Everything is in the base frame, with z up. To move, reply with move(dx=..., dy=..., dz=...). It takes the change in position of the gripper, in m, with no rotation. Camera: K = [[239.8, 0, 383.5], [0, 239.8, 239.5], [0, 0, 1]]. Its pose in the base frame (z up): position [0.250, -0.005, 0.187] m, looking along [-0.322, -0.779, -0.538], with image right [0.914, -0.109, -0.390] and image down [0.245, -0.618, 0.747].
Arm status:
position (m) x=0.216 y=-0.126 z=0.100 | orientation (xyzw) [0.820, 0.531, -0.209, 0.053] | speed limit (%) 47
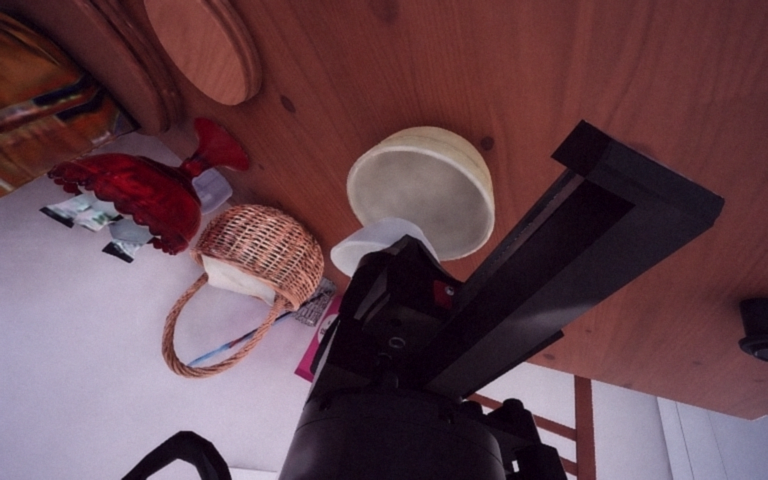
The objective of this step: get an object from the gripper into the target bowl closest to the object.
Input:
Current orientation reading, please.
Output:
[0.820, 0.531, -0.209, 0.053]

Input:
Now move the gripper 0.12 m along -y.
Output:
move(dx=0.000, dy=-0.120, dz=0.000)

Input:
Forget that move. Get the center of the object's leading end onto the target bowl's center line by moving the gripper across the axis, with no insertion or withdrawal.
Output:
move(dx=0.009, dy=0.014, dz=0.000)
